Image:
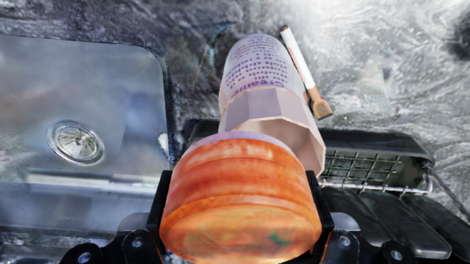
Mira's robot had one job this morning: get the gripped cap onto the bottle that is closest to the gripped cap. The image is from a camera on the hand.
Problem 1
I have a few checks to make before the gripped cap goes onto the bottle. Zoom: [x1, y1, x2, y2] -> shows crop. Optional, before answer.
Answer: [70, 4, 330, 264]
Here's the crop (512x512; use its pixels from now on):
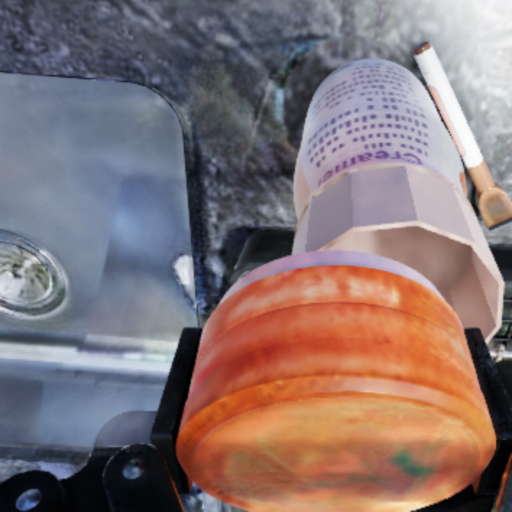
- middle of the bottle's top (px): (393, 314)
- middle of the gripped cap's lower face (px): (331, 333)
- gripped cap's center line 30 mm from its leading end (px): (334, 435)
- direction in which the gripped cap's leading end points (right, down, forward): [-0.02, -0.70, 0.72]
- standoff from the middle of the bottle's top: 8.6 mm
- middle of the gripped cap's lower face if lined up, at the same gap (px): (395, 334)
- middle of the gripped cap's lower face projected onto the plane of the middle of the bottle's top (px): (332, 313)

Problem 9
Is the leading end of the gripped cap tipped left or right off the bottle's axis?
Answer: left

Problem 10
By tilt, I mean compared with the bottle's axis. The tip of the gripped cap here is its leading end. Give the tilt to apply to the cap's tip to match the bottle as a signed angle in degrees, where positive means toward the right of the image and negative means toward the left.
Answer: +2°

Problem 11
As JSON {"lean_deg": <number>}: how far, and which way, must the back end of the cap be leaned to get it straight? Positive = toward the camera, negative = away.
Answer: {"lean_deg": 10}

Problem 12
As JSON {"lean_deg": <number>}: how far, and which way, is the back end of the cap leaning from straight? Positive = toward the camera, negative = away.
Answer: {"lean_deg": -10}
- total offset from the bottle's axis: 18.0 mm
